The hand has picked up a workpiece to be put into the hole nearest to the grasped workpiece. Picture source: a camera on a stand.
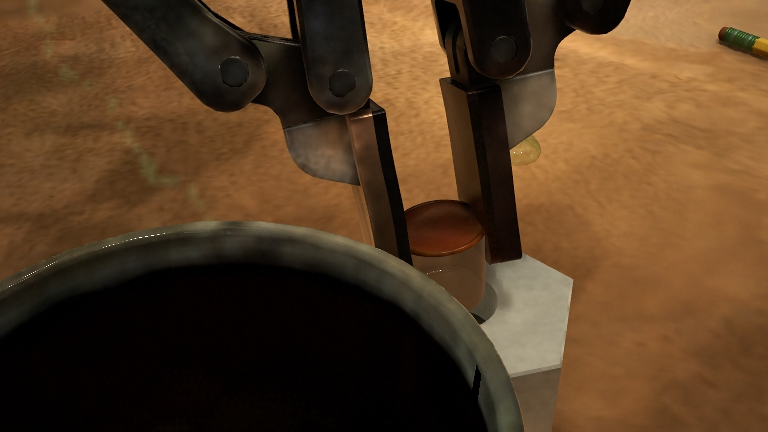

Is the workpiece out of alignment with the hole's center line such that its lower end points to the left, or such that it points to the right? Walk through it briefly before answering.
Lower end at (444, 294)
10 mm back along its center line: (441, 258)
If it were straight, that would be at (446, 258)
The difference has a component of 4.8 px to the left
At about 4.63 px/mm, that's 4.8 / 4.63 = 1.0 mm
Its back end leans asin(1.0 / 10) = 6° that way, so its lower end points to the right
Final answer: Right
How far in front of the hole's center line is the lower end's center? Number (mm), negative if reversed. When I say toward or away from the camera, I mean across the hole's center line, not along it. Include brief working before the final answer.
Lower end at (444, 294), hole at (453, 299)
Gap along the axis ≈ 2.3 mm
Pushed straight in, it lands at (444, 301)
Its miss has a component of 2.7 px toward the viewer
Scale that way ≈ 2.89 px/mm
Offset = 2.7 / 2.89 = 0.9 mm
Final answer: 0.9
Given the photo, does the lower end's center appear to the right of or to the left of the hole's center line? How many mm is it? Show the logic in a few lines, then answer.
Lower end at (444, 294), hole at (453, 299)
Gap along the axis ≈ 2.3 mm
Pushed straight in, it lands at (444, 301)
Its miss has a component of 9.3 px to the left
Scale that way ≈ 4.45 px/mm
Offset = 9.3 / 4.45 = 2.1 mm
Final answer: Left, 2.1 mm
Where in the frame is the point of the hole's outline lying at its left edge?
(409, 297)
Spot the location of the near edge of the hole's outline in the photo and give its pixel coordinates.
(452, 329)
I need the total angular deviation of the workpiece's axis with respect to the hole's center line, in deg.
6°
